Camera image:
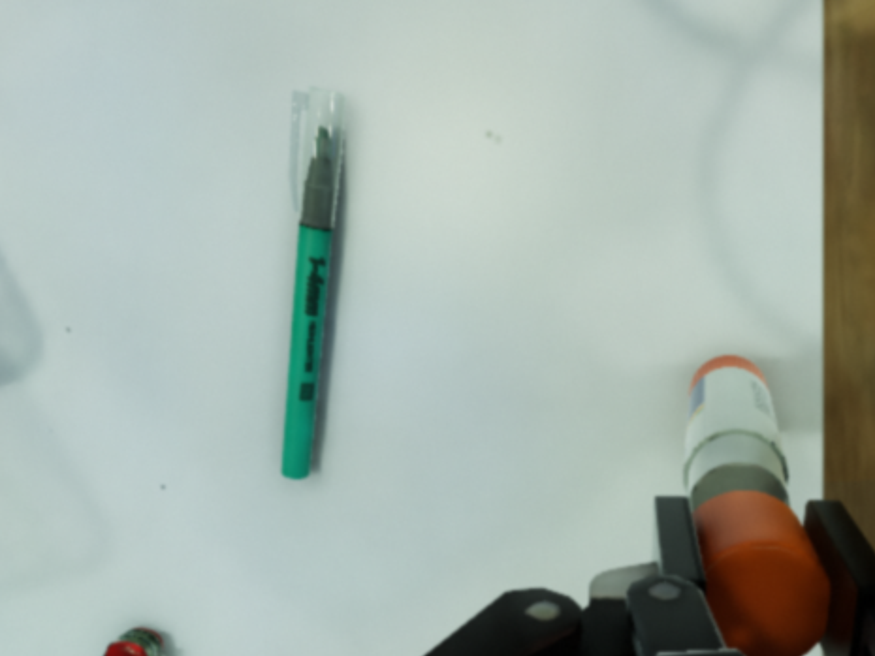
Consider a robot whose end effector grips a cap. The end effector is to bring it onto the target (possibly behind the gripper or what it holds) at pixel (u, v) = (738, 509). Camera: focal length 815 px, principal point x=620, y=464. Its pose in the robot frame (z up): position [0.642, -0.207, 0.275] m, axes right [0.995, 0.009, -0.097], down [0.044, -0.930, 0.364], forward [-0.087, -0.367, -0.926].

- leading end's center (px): x=741, y=550
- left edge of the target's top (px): x=687, y=513
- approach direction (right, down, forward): [0.10, -0.36, 0.93]
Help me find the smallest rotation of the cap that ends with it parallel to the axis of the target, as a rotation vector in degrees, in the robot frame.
[2, -6, 0]
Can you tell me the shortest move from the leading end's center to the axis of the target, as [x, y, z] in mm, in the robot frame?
[0.2, -0.3, 0.0]
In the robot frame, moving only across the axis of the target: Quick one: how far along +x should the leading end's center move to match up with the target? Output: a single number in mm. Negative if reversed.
0.2
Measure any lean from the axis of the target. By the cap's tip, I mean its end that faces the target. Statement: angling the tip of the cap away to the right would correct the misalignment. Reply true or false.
true
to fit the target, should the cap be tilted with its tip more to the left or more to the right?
right
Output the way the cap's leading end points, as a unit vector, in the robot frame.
[-0.10, -0.04, -0.99]
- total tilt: 6°
